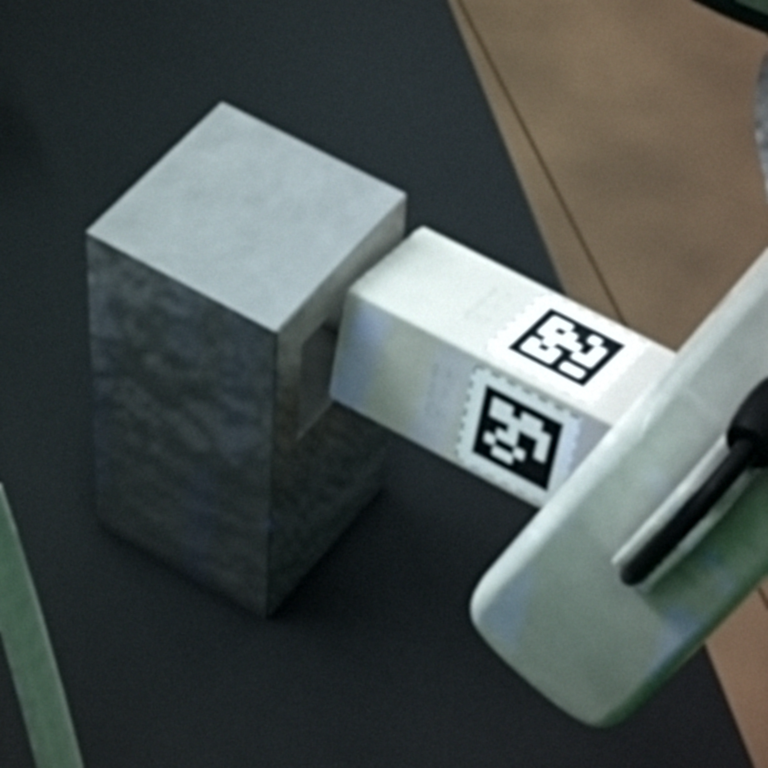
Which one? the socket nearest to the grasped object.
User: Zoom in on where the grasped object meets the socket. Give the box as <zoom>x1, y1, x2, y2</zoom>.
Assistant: <zoom>210, 90, 670, 550</zoom>
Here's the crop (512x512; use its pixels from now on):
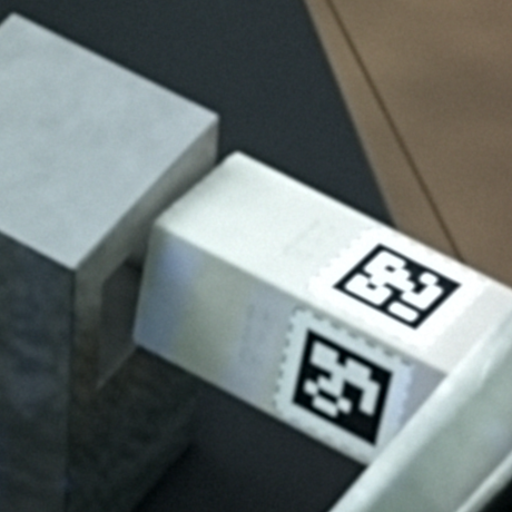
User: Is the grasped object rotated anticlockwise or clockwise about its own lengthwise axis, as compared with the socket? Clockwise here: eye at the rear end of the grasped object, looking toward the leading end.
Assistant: clockwise
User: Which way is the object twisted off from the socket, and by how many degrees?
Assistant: Clockwise, 11°
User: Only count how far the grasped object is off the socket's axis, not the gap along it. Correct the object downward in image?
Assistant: Yes
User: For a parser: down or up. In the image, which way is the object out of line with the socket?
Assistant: up
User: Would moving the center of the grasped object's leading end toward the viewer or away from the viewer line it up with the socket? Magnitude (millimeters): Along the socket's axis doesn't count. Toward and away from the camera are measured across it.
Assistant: toward, 3.9 mm
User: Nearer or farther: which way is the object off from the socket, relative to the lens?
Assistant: Farther
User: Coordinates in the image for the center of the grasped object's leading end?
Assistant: (183, 245)
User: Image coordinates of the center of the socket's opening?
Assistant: (145, 288)
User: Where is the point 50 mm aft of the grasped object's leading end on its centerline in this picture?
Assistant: (393, 354)
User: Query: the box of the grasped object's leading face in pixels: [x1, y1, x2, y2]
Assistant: [130, 149, 235, 341]
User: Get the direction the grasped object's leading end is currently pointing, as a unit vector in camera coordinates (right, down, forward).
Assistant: [-0.83, -0.44, 0.34]
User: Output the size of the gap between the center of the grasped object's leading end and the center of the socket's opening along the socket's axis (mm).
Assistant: 1.6 mm
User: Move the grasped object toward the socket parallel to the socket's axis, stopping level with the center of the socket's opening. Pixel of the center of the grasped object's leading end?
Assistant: (176, 242)
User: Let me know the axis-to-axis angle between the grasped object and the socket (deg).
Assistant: 0°
